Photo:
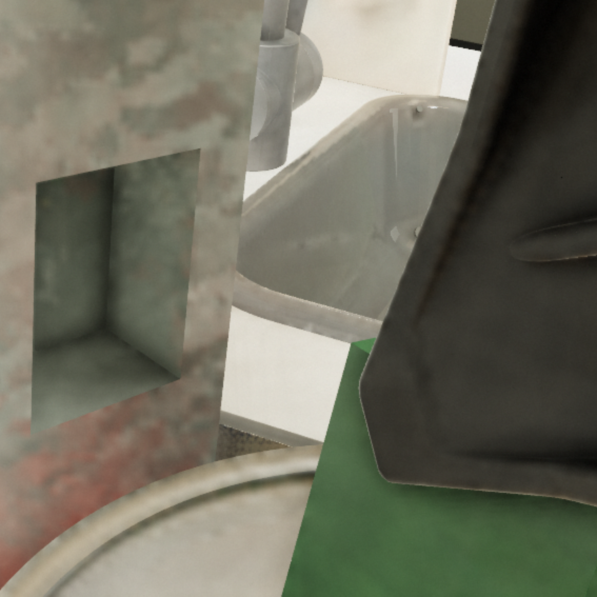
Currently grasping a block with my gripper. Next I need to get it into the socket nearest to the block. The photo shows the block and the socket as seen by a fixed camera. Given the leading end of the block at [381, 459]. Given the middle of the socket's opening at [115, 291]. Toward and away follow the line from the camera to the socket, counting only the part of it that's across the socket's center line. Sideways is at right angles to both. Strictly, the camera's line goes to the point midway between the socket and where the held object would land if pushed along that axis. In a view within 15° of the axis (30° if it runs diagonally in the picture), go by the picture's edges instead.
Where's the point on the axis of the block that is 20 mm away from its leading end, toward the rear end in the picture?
[502, 542]

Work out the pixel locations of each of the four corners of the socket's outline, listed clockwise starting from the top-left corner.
[36, 182], [200, 148], [180, 378], [30, 434]

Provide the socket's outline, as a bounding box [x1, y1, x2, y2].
[30, 148, 200, 434]

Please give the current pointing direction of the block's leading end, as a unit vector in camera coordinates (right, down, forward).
[-0.67, -0.41, 0.62]

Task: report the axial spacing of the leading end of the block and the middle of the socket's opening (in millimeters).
57

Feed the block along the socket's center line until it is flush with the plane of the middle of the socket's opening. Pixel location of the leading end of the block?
[117, 290]

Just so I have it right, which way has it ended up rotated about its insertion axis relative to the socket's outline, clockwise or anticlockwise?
Clockwise

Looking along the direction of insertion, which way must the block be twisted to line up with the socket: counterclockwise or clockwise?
counterclockwise

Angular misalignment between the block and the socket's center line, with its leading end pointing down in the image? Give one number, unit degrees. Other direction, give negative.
-1

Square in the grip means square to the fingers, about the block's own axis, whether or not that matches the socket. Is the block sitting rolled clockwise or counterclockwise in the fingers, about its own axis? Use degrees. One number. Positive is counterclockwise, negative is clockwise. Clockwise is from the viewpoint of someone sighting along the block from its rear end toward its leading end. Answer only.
-7

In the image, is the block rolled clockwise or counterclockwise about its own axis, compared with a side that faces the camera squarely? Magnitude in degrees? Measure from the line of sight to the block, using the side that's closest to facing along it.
32° counterclockwise
